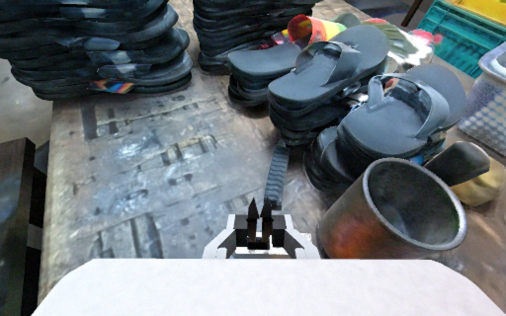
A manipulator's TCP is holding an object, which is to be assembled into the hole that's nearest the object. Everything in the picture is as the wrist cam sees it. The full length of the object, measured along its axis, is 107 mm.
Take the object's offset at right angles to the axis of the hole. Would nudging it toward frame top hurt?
Yes

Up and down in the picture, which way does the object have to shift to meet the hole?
Down

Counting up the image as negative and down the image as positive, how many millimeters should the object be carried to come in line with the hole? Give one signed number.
+2.3 mm

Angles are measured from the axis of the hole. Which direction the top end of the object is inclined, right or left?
It is inclined to the left.
